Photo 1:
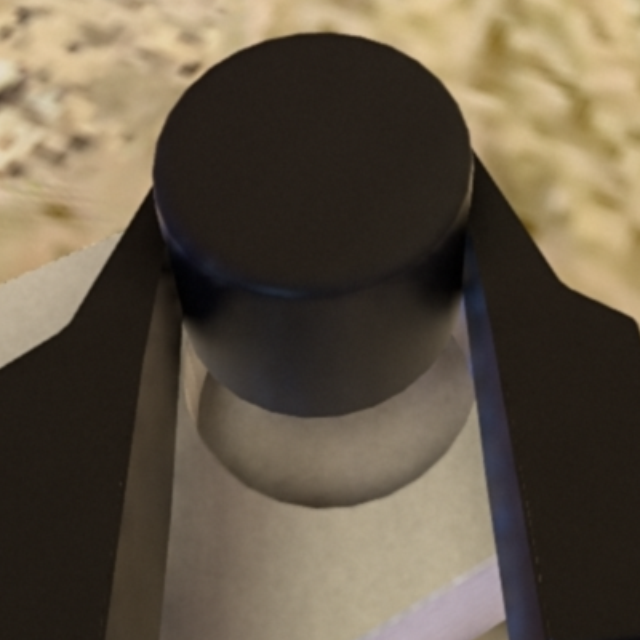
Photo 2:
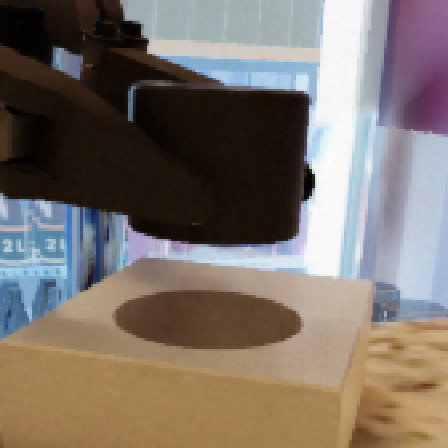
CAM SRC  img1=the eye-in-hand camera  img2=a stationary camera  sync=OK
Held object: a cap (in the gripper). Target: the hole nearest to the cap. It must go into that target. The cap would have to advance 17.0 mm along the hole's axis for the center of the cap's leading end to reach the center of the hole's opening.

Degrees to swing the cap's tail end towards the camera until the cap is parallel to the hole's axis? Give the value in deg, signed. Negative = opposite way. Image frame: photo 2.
-1
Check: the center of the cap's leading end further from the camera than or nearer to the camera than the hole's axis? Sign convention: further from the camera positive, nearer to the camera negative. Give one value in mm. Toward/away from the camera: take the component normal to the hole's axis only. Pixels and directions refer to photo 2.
0.4
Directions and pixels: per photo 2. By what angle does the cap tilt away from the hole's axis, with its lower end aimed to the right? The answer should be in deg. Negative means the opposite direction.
-1
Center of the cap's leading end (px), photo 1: (323, 278)
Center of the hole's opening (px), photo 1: (333, 351)
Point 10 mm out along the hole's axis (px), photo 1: (330, 309)
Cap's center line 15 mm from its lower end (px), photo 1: (317, 199)
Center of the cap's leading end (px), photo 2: (213, 226)
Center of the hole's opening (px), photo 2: (208, 316)
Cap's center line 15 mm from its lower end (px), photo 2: (218, 140)
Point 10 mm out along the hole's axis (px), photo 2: (210, 264)
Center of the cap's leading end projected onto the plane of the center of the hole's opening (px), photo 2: (209, 315)
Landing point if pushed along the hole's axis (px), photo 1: (329, 351)
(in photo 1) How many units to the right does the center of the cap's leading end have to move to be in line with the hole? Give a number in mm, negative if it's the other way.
0.5
